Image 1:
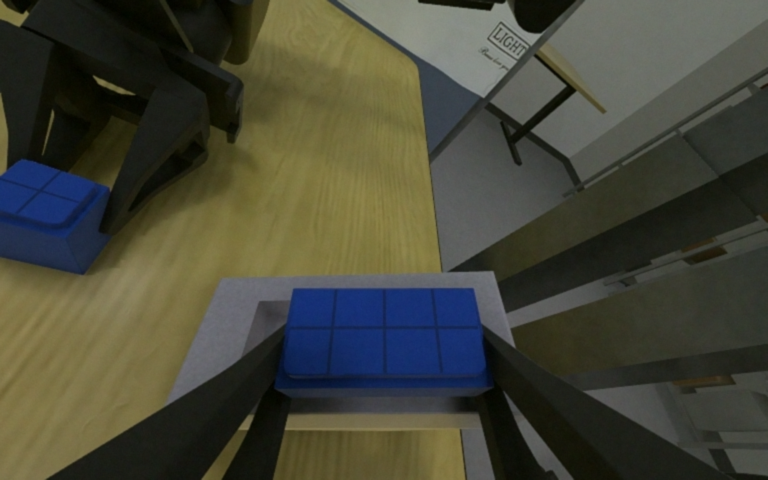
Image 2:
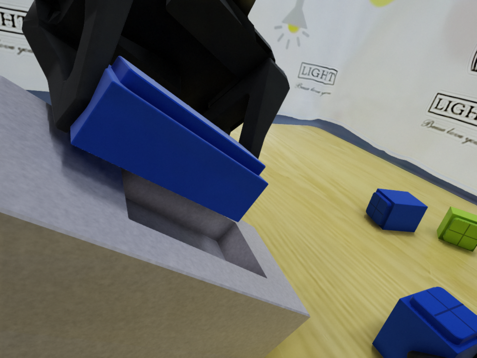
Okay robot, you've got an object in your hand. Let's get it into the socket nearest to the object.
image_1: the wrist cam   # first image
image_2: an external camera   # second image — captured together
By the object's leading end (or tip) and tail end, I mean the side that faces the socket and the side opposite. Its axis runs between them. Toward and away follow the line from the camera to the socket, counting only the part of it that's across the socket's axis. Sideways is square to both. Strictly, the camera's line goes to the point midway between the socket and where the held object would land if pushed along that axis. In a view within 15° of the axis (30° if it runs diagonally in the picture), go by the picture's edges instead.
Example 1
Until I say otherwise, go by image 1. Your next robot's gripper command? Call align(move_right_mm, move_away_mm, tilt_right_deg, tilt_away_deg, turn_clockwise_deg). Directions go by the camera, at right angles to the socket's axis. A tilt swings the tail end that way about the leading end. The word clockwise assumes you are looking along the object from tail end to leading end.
align(-19.1, 15.8, -2, 6, 1)
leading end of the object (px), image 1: [383, 349]
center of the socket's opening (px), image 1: [327, 338]
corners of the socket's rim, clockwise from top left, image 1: [259, 300], [408, 297], [413, 386], [231, 387]
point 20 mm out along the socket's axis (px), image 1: [316, 317]
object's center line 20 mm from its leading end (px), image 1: [384, 332]
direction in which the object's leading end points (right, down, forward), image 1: [-0.01, 0.58, 0.81]
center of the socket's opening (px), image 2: [198, 221]
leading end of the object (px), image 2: [160, 169]
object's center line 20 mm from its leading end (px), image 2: [193, 124]
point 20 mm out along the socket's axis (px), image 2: [232, 185]
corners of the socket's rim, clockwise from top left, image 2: [118, 155], [235, 222], [267, 278], [128, 218]
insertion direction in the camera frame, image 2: [-0.69, 0.71, 0.16]
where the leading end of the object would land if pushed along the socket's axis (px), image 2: [147, 184]
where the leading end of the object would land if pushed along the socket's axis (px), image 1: [384, 356]
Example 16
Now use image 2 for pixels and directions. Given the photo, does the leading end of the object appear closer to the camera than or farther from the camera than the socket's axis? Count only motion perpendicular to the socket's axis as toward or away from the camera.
closer
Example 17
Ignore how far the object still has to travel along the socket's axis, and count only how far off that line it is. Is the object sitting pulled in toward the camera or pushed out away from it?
Pulled in toward the camera, 7.3 mm.
